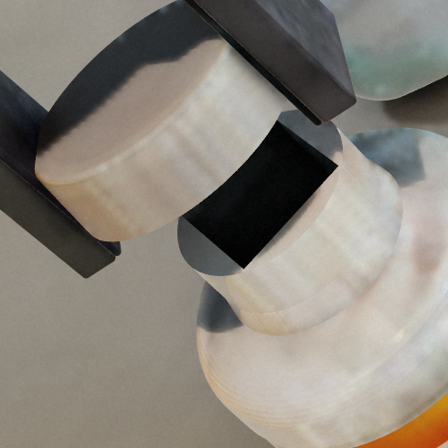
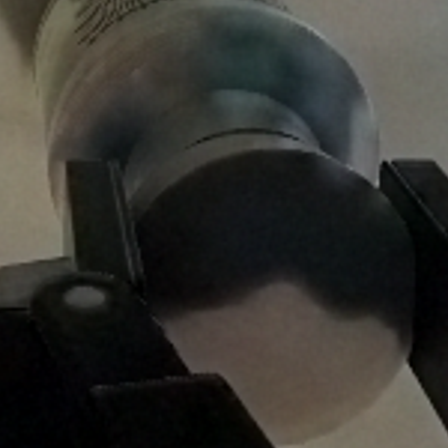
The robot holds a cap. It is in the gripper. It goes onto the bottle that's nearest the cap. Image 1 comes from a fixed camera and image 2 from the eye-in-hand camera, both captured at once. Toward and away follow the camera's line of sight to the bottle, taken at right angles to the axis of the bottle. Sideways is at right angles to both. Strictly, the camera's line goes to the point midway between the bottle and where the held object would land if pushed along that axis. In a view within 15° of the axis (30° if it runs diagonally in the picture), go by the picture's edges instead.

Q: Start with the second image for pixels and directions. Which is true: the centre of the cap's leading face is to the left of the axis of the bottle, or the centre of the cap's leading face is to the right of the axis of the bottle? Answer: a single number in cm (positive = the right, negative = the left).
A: -0.24

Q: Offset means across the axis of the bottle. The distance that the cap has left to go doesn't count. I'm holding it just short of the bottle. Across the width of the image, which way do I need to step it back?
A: To the right.

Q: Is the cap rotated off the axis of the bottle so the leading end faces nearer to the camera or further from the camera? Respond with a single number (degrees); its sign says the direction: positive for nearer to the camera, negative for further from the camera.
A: -11

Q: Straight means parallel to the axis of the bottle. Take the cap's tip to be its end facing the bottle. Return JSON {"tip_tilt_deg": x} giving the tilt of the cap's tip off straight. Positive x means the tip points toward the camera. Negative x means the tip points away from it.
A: {"tip_tilt_deg": -11}
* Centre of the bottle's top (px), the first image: (258, 191)
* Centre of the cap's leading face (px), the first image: (186, 143)
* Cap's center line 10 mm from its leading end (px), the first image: (144, 96)
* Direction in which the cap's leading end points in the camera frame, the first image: [0.58, 0.67, 0.46]
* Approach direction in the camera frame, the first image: [0.55, 0.56, 0.63]
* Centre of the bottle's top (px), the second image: (243, 224)
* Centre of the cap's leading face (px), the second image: (249, 274)
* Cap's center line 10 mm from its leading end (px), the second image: (265, 294)
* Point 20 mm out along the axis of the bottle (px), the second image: (275, 286)
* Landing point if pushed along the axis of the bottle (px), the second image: (227, 228)
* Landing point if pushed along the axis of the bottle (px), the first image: (246, 201)

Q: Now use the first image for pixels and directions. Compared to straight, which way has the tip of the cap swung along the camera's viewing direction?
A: Toward the camera
